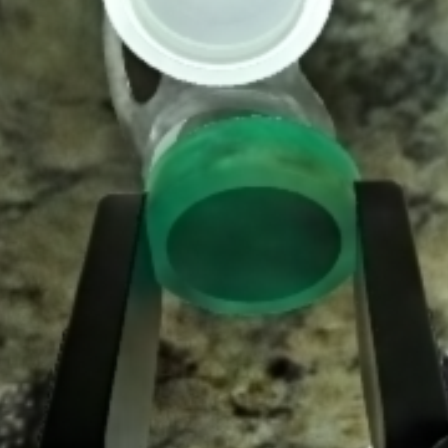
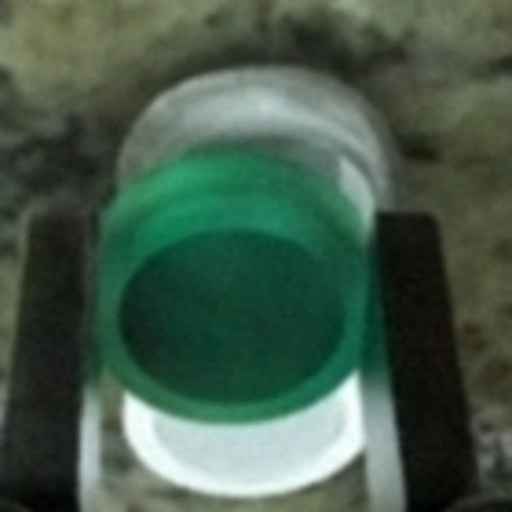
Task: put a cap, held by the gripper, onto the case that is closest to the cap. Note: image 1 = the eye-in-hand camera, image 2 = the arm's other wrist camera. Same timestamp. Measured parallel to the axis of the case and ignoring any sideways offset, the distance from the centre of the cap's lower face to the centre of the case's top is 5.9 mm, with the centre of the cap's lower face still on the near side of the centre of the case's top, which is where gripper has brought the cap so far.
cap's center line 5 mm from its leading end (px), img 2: (231, 294)

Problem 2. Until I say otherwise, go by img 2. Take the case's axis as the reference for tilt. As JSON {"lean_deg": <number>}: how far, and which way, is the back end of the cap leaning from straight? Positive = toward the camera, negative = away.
{"lean_deg": 9}

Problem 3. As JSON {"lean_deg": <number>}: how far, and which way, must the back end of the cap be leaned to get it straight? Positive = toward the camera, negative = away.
{"lean_deg": -9}
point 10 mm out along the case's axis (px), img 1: (228, 223)
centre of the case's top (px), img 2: (262, 218)
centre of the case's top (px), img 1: (231, 177)
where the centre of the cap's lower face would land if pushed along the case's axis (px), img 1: (255, 169)
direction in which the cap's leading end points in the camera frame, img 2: [-0.04, -0.54, 0.84]
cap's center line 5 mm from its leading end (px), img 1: (254, 223)
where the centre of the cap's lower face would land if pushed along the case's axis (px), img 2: (229, 227)
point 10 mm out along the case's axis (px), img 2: (266, 285)

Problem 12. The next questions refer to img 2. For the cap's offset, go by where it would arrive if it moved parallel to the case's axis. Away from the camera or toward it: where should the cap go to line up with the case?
Toward it

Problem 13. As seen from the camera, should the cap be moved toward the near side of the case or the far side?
near

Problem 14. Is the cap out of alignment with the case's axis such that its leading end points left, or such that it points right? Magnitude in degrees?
right, 1°
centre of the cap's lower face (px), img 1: (254, 194)
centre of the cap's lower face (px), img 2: (231, 265)
